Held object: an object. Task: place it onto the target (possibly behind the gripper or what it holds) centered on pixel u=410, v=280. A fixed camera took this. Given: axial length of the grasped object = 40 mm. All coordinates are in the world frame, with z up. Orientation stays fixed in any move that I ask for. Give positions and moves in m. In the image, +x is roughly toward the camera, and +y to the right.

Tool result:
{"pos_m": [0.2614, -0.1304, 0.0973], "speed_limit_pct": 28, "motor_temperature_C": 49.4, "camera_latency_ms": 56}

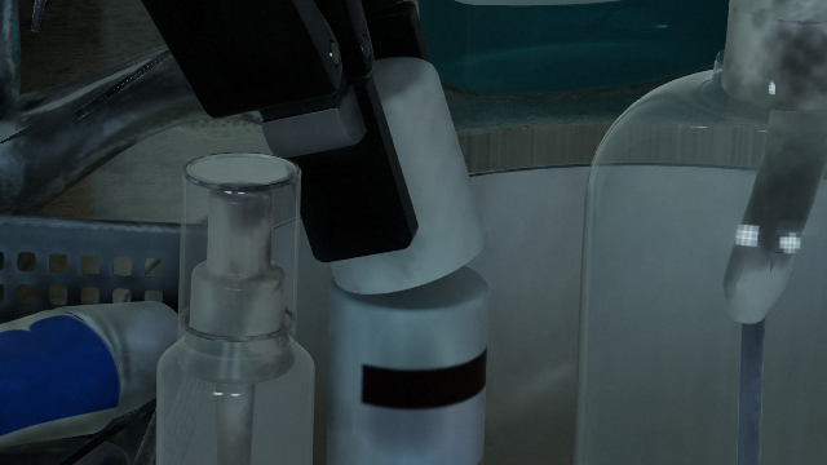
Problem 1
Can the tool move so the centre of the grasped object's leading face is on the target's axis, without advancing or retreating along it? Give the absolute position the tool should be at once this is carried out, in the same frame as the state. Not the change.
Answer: [0.2614, -0.1305, 0.0973]
